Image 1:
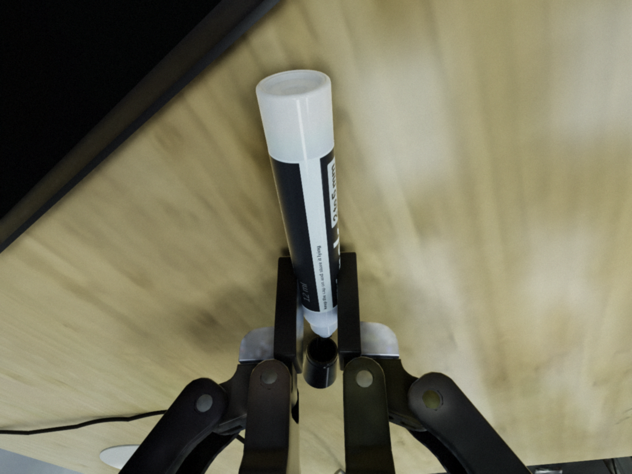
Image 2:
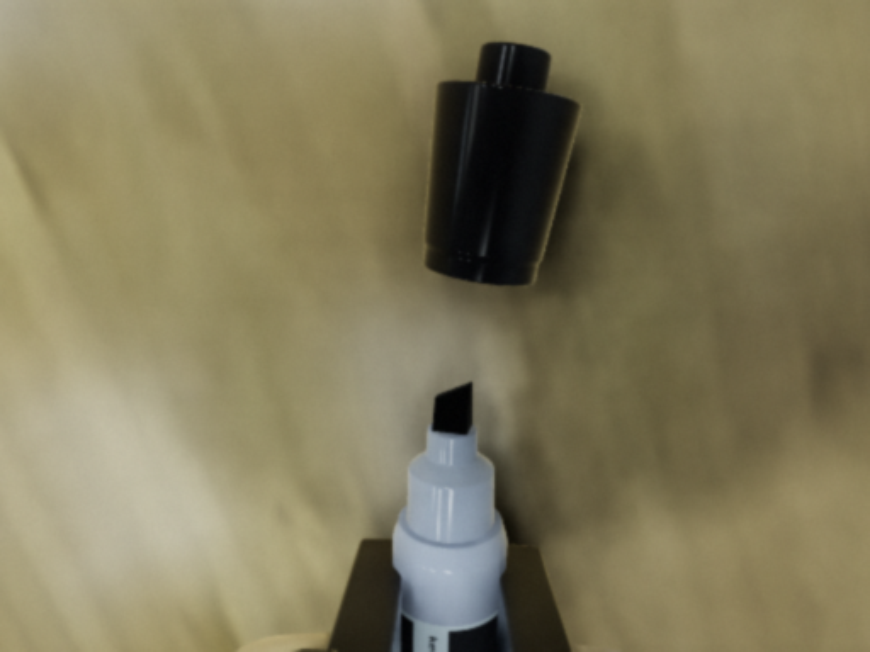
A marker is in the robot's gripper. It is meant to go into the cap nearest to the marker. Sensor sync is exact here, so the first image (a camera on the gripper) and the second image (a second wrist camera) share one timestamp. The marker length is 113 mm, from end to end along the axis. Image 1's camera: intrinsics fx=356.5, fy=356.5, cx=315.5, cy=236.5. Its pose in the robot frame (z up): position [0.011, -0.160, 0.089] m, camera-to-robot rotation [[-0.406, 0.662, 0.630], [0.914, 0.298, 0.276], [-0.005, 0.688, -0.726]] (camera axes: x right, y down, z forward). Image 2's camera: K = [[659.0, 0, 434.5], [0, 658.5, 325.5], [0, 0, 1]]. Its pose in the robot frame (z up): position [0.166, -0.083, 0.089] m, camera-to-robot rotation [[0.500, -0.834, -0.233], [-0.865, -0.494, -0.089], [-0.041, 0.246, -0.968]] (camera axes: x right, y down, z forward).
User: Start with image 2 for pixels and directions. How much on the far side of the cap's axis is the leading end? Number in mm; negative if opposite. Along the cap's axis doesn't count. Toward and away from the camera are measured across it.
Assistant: -3.1
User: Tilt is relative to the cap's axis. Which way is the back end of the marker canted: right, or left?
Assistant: It's canted right.
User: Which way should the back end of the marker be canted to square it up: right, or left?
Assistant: It should be canted left.
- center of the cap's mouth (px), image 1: (322,349)
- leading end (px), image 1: (324,339)
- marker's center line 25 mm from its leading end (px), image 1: (319,306)
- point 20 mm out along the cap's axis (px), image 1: (324,326)
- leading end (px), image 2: (460,382)
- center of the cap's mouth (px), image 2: (478,273)
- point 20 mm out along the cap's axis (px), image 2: (454,411)
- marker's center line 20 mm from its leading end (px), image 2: (456,514)
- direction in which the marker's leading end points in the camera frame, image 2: [0.02, -0.97, -0.25]
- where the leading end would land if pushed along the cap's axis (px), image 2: (478,277)
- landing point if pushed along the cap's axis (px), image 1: (322,355)
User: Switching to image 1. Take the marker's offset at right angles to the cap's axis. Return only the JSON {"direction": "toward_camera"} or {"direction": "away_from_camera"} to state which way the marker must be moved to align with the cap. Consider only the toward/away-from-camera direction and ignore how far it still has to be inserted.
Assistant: {"direction": "away_from_camera"}
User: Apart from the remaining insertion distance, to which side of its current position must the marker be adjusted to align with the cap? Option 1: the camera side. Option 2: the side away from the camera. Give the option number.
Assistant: 2
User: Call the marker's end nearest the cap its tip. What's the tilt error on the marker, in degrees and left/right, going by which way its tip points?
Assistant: 8° right
